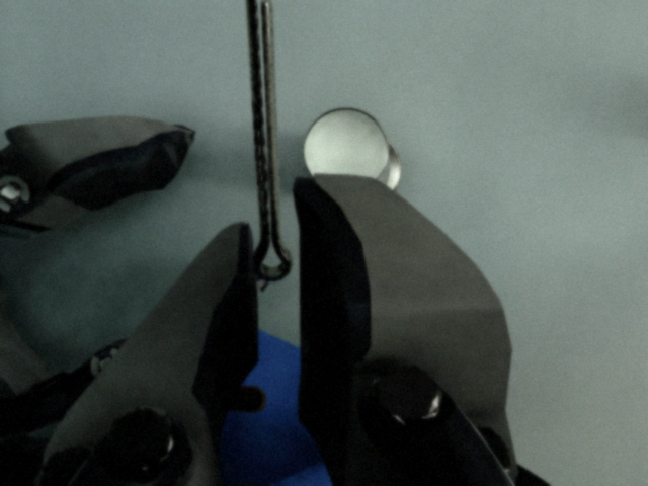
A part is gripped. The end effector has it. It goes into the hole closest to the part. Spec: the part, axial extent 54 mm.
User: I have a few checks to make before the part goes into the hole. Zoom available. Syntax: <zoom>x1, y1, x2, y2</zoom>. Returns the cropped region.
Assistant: <zoom>50, 70, 440, 460</zoom>
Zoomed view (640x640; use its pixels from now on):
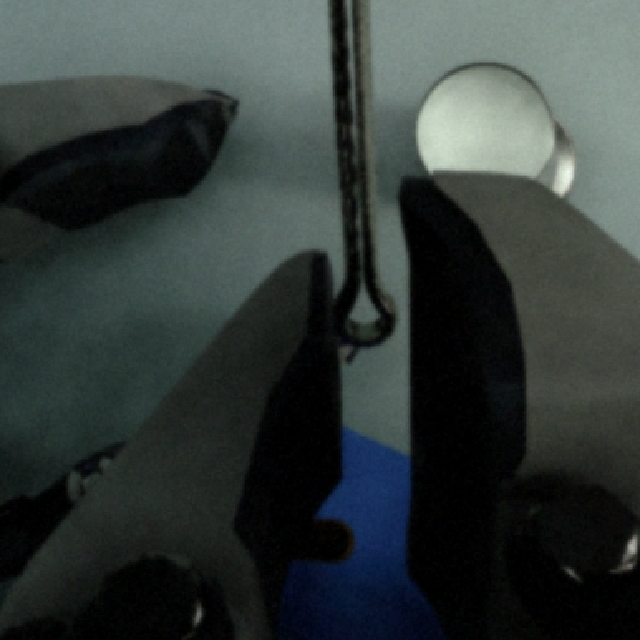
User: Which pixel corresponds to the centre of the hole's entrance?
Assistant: (307, 538)
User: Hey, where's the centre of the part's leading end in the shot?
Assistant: (366, 345)
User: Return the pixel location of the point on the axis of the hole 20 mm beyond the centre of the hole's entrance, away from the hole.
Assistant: (324, 418)
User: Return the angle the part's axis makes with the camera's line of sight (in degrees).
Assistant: 55 deg
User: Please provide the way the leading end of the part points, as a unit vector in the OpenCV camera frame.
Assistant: [0.00, 0.85, 0.53]
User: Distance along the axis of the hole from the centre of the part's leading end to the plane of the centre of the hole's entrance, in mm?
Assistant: 30 mm
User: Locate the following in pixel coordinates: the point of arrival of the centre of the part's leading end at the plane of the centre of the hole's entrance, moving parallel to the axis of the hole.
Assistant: (336, 530)
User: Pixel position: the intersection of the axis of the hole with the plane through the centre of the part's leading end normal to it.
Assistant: (333, 351)
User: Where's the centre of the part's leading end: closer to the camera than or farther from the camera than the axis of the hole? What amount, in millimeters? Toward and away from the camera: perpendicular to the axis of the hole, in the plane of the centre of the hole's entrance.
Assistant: farther, 2 mm
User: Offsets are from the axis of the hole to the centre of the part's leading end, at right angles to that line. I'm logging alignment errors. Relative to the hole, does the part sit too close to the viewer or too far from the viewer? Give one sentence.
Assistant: It sits too far from the viewer.
